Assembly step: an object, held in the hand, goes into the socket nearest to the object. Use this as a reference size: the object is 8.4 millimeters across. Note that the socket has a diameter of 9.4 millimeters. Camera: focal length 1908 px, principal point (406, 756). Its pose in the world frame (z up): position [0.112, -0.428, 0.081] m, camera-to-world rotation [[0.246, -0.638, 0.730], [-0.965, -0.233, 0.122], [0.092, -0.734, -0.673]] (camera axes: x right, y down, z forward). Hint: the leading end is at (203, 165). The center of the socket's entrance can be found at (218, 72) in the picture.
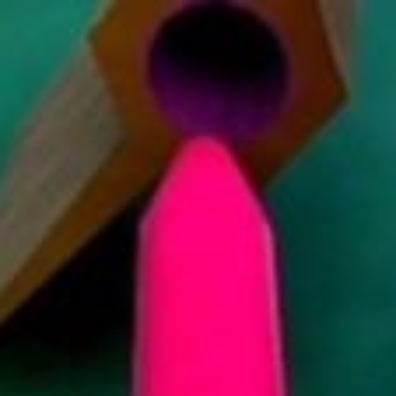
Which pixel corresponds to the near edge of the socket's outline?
(232, 3)

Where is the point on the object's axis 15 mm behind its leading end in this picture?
(205, 269)

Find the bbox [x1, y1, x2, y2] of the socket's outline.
[148, 1, 287, 138]

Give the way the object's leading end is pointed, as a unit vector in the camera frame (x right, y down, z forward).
[-0.09, -0.66, 0.75]

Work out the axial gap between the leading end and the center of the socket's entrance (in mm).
1.7 mm

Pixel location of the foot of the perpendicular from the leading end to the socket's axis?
(215, 82)

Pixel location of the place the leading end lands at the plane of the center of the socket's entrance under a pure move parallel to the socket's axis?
(205, 154)

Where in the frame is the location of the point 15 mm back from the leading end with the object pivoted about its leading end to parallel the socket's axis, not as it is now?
(181, 273)

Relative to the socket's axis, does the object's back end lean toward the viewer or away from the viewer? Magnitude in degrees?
Toward, 2.6°

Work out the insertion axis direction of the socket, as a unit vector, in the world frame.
[0.97, 0.23, 0.00]

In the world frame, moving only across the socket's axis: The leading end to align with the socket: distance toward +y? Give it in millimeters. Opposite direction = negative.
-0.7

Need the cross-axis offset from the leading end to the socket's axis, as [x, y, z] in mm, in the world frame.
[0.2, -0.7, 5.8]

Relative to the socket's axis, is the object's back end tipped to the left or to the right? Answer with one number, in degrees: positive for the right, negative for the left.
5.3

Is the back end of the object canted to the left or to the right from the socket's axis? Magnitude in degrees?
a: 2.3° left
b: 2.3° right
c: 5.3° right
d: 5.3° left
c

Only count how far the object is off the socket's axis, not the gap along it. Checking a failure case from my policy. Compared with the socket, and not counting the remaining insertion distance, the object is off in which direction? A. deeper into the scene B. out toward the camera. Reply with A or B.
A

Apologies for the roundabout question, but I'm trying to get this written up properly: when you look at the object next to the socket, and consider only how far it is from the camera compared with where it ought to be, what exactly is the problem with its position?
It's too far from the camera

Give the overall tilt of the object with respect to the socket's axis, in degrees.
5.9°
